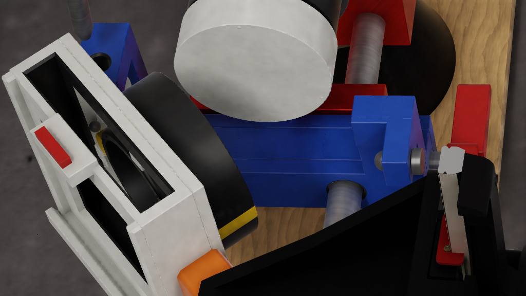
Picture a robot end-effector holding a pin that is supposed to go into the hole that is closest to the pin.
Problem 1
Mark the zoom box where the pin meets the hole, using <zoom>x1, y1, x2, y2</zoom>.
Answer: <zoom>30, 0, 140, 110</zoom>
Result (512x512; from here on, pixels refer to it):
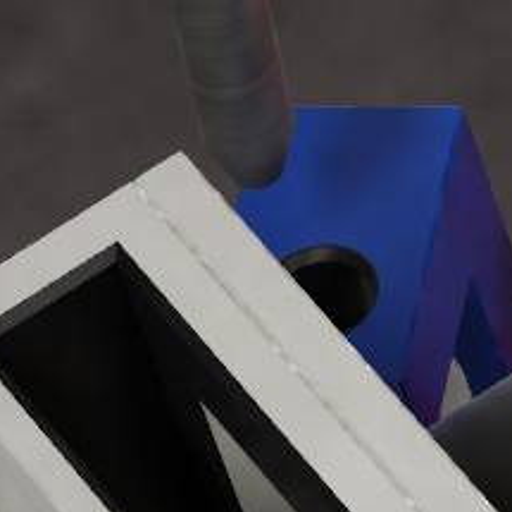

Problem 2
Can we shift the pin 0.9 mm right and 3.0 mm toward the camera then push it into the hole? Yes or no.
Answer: No. Tilt the pin's top 5° left and 3° away from the camera, pivoting on its lower end. Then make that move, and guide it straight in.
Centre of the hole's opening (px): (316, 295)
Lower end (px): (257, 169)
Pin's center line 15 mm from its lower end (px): (227, 38)
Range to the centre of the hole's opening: 71.3 cm
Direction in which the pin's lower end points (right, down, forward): [0.07, 0.58, 0.81]
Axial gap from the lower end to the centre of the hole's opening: 11.9 mm
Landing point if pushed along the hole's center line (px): (295, 271)
